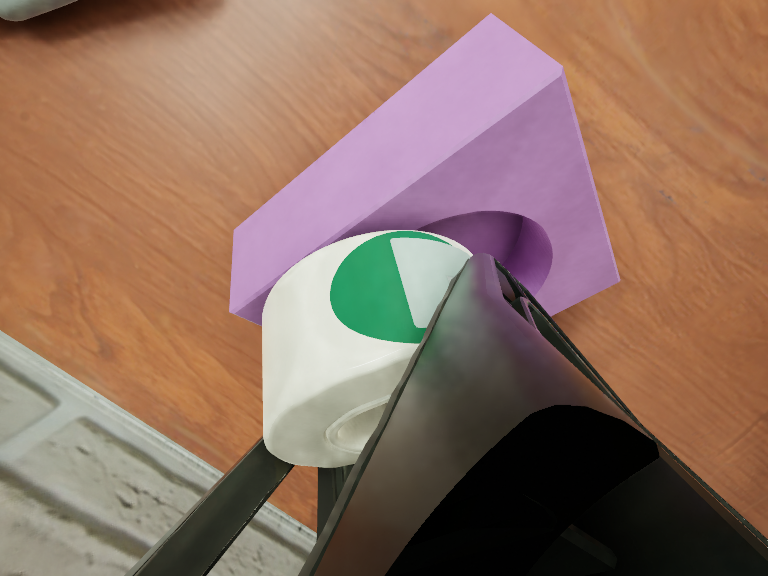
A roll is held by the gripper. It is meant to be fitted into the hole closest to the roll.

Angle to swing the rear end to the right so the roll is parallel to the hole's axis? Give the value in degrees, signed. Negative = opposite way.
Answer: 0.3
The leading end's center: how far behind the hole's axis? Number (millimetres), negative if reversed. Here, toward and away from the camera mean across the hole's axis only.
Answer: -8.4
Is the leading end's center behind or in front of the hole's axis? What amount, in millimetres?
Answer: in front, 8.4 mm
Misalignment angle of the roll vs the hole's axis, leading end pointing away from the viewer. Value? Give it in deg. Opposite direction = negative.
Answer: -0.4
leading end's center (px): [377, 311]
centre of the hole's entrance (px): [451, 295]
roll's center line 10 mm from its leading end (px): [385, 346]
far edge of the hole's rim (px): [460, 343]
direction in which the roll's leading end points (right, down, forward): [-0.21, -0.76, 0.62]
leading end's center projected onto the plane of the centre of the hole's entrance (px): [374, 301]
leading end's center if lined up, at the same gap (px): [455, 304]
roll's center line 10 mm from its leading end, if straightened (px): [386, 345]
